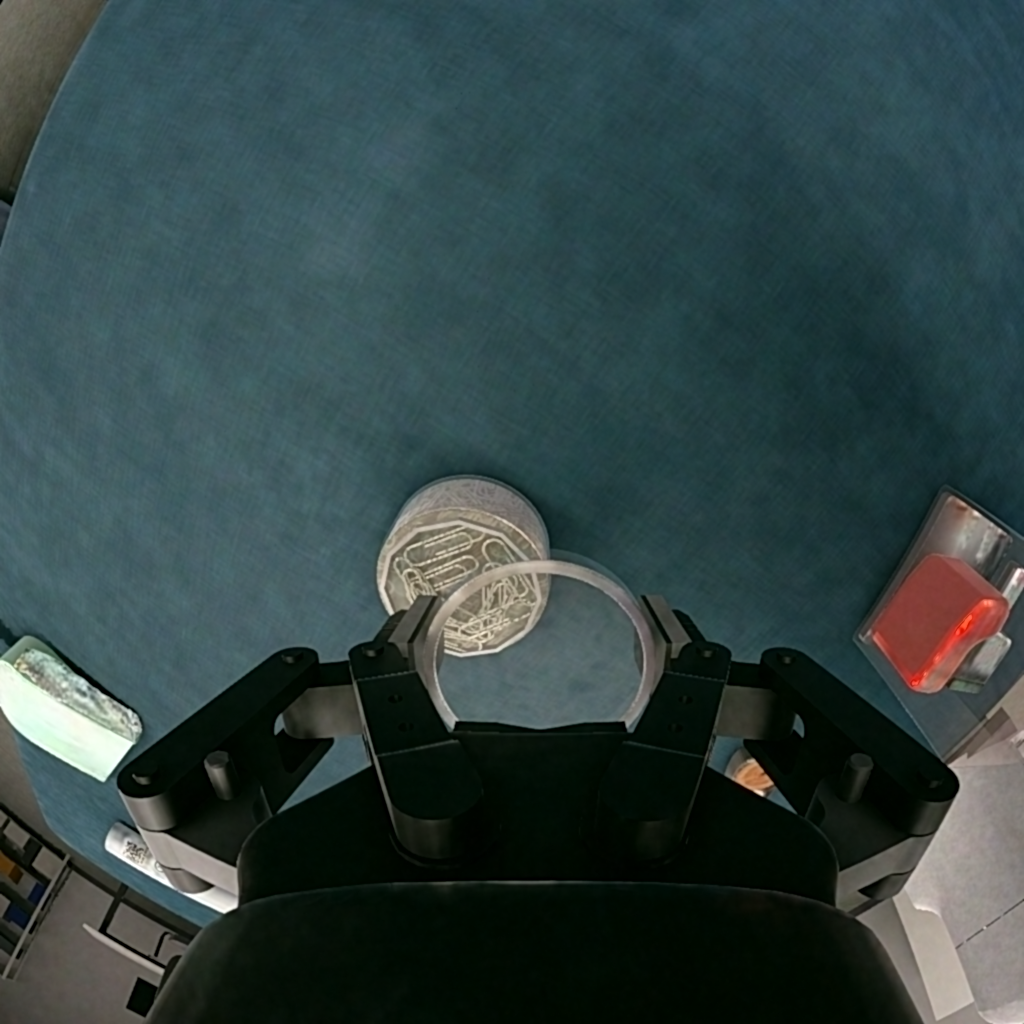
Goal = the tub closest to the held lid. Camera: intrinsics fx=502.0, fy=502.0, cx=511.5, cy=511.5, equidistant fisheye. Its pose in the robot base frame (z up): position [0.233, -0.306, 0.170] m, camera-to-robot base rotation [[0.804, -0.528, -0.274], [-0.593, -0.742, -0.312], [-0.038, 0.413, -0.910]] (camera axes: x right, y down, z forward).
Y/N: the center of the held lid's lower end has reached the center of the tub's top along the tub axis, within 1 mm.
No

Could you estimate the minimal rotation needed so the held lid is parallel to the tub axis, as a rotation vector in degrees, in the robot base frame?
[11, -7, 0]

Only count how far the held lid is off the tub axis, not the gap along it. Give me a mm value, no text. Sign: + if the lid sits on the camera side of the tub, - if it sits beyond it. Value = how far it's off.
3.5

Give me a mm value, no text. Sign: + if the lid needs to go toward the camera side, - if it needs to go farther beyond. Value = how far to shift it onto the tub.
-3.5

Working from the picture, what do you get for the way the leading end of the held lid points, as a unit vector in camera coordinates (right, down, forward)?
[0.05, -0.19, 0.98]

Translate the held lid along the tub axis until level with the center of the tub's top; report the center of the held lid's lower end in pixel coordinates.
(538, 594)

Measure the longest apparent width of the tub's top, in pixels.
161 px

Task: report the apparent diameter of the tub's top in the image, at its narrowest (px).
131 px

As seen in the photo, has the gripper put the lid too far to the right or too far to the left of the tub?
It has put it too far to the right.

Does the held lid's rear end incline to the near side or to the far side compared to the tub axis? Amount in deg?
Near side, 13°

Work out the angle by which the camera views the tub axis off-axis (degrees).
35°

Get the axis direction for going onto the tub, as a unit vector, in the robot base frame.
[0.00, 0.00, -1.00]

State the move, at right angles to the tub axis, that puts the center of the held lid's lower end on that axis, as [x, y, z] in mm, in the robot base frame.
[-21.7, 15.0, 0.0]

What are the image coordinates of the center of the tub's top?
(459, 594)

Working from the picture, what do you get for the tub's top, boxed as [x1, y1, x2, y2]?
[380, 520, 541, 656]

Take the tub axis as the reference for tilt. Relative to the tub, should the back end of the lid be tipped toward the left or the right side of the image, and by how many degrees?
Toward the right side, 2 degrees

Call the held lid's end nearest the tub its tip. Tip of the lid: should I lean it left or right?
Left.

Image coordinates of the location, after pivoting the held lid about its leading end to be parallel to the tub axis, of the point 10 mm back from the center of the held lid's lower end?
(539, 676)

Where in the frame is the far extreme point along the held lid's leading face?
(525, 738)

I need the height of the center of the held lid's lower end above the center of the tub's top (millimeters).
29.6 mm

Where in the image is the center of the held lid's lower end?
(539, 652)

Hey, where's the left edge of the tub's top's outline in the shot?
(379, 584)

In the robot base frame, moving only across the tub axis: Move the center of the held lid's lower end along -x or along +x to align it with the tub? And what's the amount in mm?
-x, 21.7 mm

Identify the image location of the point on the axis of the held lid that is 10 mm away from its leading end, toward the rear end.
(539, 669)

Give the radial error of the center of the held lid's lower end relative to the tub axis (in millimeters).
26.4 mm
